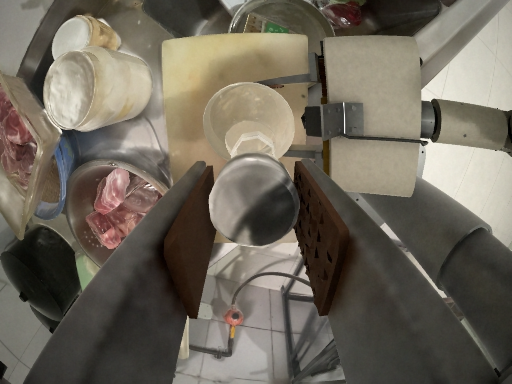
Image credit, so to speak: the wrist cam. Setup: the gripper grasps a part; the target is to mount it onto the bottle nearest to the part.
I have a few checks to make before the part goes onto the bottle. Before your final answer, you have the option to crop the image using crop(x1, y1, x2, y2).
crop(210, 120, 350, 260)
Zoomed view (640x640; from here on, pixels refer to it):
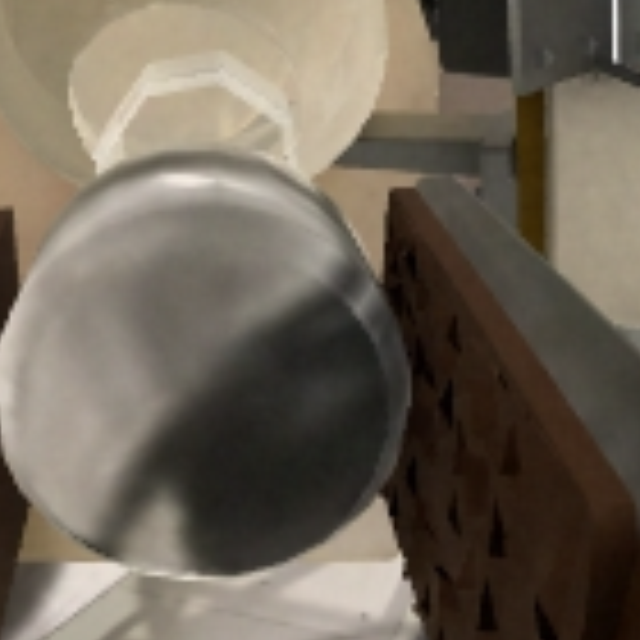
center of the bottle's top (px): (200, 176)
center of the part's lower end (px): (200, 312)
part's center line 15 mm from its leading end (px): (201, 391)
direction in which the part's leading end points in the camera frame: [-0.01, -0.40, 0.92]
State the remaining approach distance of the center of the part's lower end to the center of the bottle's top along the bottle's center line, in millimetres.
Can't tell exactly when looking along the axis: about 29 to 42 mm. A side view would help.
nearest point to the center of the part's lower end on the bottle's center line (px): (195, 275)
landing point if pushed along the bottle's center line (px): (204, 204)
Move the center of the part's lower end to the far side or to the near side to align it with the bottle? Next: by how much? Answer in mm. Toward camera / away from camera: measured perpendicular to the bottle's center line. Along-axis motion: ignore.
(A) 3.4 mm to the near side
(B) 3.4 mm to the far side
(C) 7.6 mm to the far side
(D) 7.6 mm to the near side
A
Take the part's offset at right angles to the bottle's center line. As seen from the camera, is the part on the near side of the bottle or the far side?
far
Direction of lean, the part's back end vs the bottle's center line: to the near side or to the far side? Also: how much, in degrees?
0 degrees
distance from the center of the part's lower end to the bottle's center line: 3.4 mm
